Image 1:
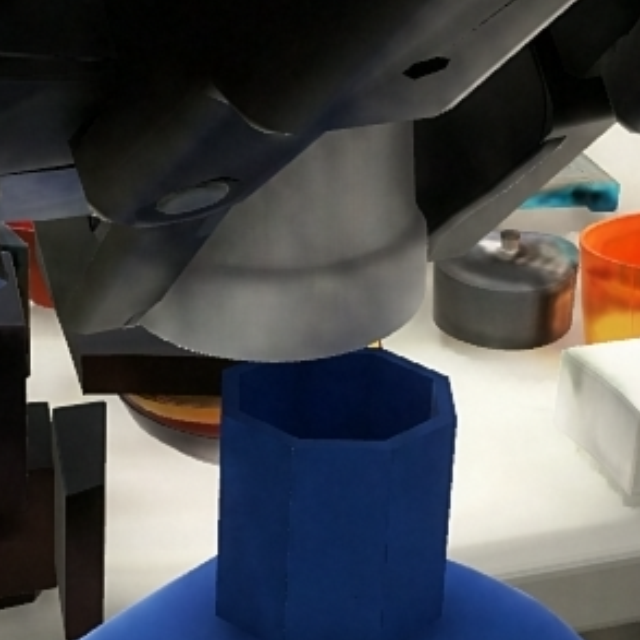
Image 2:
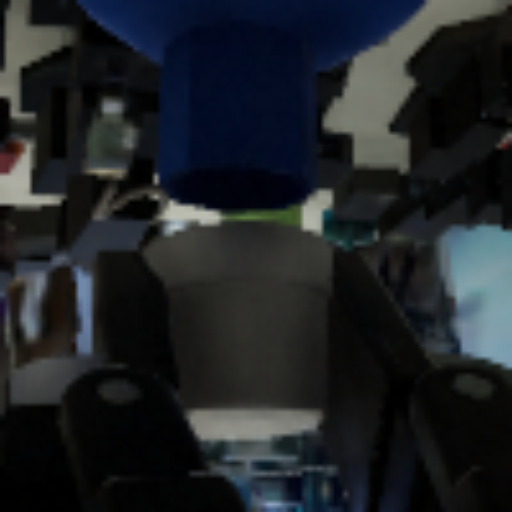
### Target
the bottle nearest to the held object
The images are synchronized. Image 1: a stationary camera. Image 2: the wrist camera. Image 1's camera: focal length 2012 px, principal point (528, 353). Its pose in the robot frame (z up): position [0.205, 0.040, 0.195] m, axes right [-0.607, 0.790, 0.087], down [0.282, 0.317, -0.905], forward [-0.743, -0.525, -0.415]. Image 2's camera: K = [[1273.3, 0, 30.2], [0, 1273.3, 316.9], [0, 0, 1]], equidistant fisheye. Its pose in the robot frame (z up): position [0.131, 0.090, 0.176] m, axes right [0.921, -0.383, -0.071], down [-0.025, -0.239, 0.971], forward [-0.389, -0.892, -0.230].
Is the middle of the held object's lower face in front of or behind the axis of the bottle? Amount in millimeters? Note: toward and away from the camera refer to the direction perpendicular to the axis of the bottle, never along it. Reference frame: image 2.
behind, 10 mm

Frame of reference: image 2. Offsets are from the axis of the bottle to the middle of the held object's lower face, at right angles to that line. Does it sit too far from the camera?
Yes.

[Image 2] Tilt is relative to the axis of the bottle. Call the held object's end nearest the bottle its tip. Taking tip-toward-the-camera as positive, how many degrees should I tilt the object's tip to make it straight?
3 degrees

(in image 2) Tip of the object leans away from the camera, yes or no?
Yes

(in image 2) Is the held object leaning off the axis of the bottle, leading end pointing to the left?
yes

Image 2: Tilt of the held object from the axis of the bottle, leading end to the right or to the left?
left
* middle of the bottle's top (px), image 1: (338, 394)
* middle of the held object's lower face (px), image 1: (274, 287)
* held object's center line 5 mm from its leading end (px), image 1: (274, 233)
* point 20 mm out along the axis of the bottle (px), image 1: (351, 161)
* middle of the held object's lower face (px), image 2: (235, 254)
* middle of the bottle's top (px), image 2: (236, 189)
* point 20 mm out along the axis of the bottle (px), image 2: (232, 344)
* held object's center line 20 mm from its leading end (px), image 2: (242, 401)
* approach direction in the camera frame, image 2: [0.07, -0.97, 0.23]
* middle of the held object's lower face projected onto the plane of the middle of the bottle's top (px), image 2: (236, 214)
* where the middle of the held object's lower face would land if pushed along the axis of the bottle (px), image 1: (271, 347)

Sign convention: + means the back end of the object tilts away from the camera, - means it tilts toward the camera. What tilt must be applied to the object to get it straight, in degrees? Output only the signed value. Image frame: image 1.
+5

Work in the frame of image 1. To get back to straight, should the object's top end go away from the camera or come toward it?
Away

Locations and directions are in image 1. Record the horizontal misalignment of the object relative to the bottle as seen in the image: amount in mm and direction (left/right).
6 mm left
